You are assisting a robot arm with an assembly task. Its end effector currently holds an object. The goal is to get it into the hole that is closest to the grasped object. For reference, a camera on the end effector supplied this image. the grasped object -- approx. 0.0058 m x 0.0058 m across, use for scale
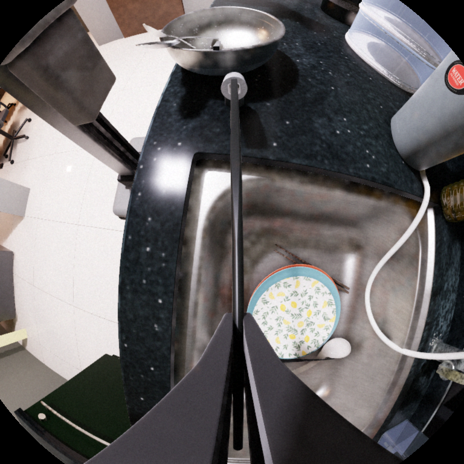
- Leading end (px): (234, 81)
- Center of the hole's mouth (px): (234, 88)
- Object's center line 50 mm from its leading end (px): (234, 108)
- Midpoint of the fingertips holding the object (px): (237, 322)
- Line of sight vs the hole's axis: 10°
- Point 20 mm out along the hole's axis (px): (234, 92)
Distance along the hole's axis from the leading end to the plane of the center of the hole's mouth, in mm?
Unclear when looking along the axis: about 3 to 25 mm. A look from the side would settle it.
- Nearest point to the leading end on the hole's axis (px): (234, 90)
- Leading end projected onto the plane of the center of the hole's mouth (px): (234, 79)
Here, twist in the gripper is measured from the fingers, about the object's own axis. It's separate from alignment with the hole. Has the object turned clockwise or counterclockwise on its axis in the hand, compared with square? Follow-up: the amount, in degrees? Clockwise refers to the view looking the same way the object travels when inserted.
Unclear from this view: somewhere between 7° clockwise and 36° counterclockwise. A closer look or another angle would help.
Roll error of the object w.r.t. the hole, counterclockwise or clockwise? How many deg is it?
Hard to tell from this view: probably between 10° clockwise and 33° counterclockwise. A closer look or another angle would help.
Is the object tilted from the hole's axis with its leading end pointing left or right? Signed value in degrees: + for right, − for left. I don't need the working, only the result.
-1
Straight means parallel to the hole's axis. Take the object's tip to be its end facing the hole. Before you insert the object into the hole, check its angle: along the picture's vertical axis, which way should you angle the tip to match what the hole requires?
Down
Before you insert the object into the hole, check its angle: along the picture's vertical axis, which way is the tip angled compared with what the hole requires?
Up
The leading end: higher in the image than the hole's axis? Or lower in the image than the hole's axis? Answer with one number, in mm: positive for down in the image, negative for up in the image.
-9.5
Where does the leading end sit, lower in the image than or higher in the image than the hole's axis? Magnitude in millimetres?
Higher, 9.5 mm
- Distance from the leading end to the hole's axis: 9.5 mm
